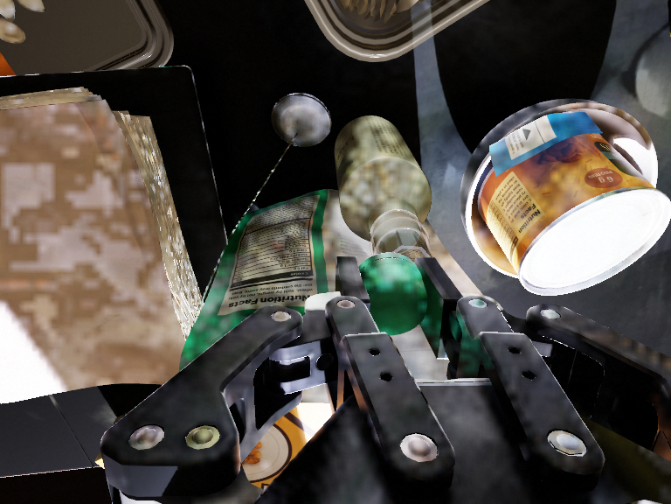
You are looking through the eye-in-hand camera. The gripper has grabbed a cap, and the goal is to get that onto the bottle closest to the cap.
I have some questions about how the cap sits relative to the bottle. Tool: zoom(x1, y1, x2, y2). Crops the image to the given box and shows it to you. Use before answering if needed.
zoom(320, 190, 470, 340)
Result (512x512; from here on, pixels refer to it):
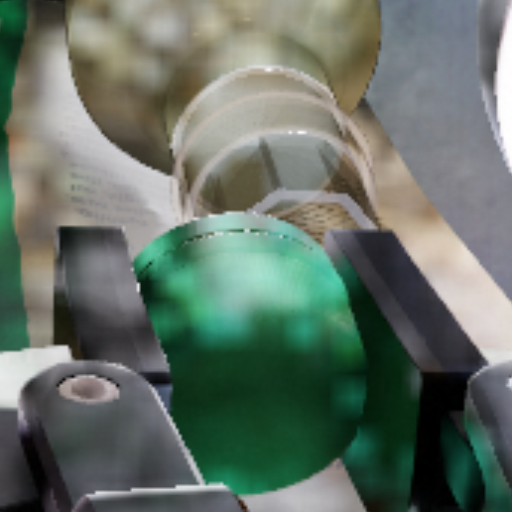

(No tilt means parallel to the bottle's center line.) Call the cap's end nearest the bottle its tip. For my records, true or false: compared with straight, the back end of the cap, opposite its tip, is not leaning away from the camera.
False

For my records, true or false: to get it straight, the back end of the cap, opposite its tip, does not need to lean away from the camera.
True

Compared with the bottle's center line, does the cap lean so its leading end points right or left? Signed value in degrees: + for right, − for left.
0

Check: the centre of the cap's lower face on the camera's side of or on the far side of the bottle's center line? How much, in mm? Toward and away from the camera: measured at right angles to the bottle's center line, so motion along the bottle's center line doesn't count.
3.6 mm to the camera's side

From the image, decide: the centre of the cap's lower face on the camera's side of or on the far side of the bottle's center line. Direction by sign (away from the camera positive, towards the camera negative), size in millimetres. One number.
-3.6

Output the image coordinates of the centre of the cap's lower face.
(225, 305)

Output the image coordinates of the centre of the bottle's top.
(298, 264)

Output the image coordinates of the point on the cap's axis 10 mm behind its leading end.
(239, 363)

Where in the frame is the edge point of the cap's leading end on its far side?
(250, 387)

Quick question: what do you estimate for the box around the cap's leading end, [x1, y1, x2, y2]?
[112, 211, 336, 392]

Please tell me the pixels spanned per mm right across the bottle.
8.7

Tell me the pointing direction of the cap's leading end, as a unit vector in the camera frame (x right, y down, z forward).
[-0.06, -0.56, 0.83]

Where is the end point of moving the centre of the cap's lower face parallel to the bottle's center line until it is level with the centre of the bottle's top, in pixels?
(214, 260)

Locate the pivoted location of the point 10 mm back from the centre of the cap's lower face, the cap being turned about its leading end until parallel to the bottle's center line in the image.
(237, 357)

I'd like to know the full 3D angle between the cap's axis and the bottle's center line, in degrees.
5
